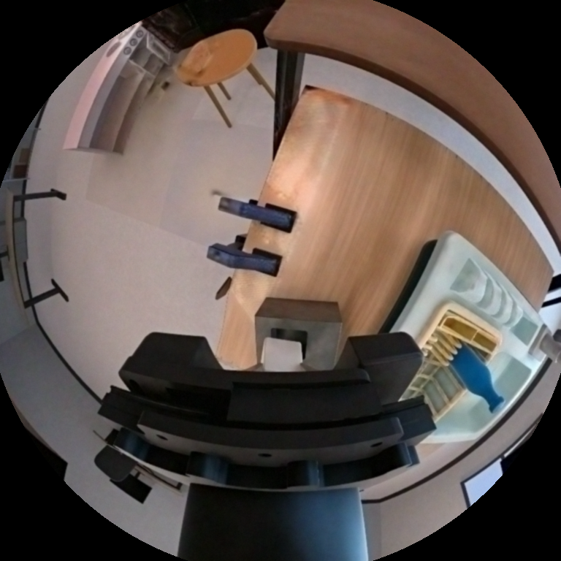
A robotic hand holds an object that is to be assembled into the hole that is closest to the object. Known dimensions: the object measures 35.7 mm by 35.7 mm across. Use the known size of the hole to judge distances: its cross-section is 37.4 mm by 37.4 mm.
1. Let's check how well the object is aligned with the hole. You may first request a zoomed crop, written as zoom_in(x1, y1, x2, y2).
zoom_in(240, 300, 340, 400)
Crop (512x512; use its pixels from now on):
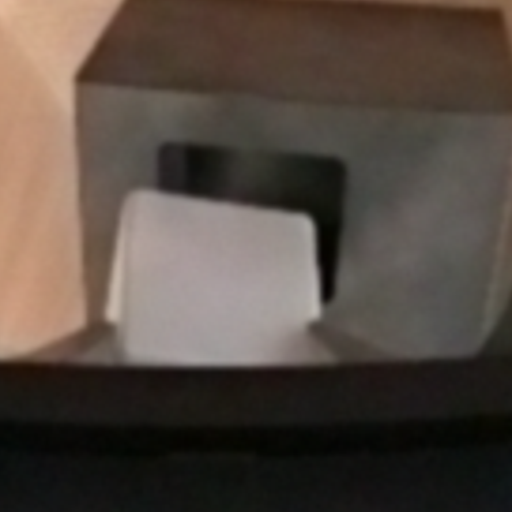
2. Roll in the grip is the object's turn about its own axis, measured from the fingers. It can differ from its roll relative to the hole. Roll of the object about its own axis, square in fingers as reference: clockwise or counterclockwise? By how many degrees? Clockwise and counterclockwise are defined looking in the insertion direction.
10.2 degrees clockwise
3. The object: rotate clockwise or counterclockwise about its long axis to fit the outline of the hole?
Counterclockwise
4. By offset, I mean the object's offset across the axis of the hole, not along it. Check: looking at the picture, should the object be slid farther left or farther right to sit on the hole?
Farther right
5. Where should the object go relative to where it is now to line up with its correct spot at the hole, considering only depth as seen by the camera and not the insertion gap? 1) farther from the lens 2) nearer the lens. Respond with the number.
2
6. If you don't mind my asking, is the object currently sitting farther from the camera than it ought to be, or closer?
farther
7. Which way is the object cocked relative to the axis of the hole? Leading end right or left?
Left
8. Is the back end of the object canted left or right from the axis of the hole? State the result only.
Right
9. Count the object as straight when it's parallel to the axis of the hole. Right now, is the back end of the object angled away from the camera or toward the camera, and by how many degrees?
Toward the camera, 14.2 degrees
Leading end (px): (205, 283)
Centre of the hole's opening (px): (248, 227)
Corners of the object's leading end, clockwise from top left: (127, 184), (315, 214), (279, 373), (100, 346)
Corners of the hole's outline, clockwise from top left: (156, 140), (347, 157), (333, 305), (158, 287)
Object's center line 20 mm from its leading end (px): (205, 332)
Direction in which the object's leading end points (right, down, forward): [0.00, -0.08, 1.00]
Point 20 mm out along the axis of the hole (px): (233, 286)
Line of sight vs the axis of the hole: 35.6 degrees
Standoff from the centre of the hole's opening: 16 mm
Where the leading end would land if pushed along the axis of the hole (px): (219, 236)
